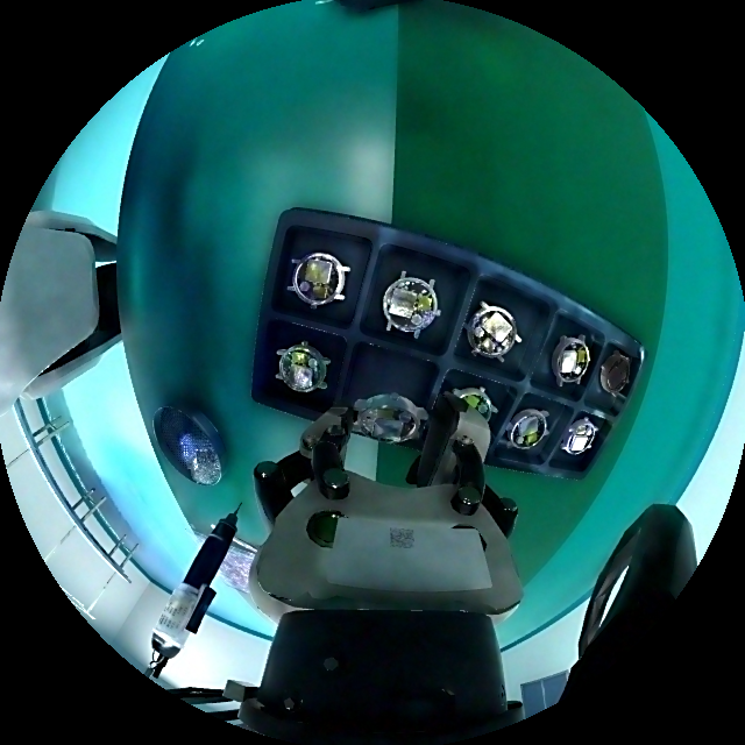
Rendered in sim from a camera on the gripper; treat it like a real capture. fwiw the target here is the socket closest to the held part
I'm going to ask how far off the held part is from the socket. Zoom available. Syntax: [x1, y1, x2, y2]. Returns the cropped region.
[280, 280, 490, 490]
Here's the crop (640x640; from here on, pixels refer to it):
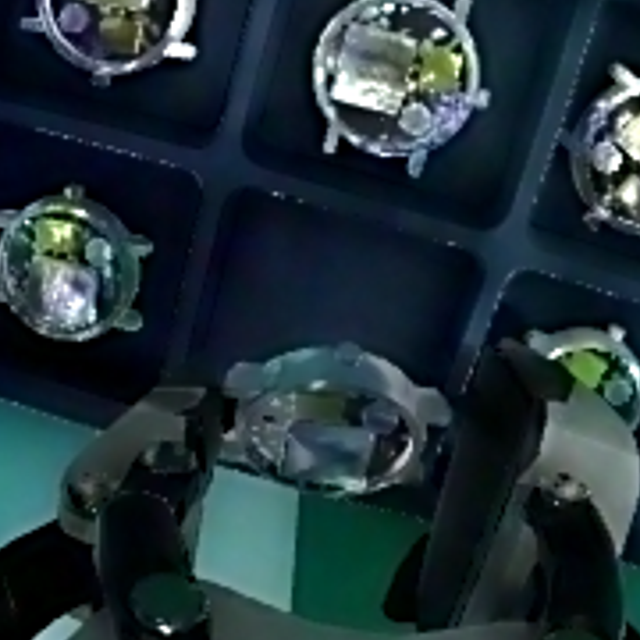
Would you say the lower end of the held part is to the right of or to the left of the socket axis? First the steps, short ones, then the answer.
Leading end at (331, 406), socket at (325, 342)
Gap along the axis ≈ 32.1 mm
Pushed straight in, it lands at (336, 341)
Its miss has a component of 11.7 px right
Scale that way ≈ 4.22 px/mm
Offset = 11.7 / 4.22 = 2.8 mm
Final answer: Right
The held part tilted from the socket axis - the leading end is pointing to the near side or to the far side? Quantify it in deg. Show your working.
Leading end at (331, 406)
10 mm back along its center line: (329, 445)
If it were straight, that would be at (329, 431)
The difference has a component of 15.8 px to the far side
At about 4.49 px/mm, that's 15.8 / 4.49 = 3.5 mm
Its back end leans asin(3.5 / 10) = 20° that way, so its leading end points to the near side
Final answer: Near side, 20°
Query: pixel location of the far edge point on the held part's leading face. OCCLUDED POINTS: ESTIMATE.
(324, 460)
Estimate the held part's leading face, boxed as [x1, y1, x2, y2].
[242, 342, 421, 460]
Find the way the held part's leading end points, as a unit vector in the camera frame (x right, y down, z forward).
[0.09, -0.64, 0.76]
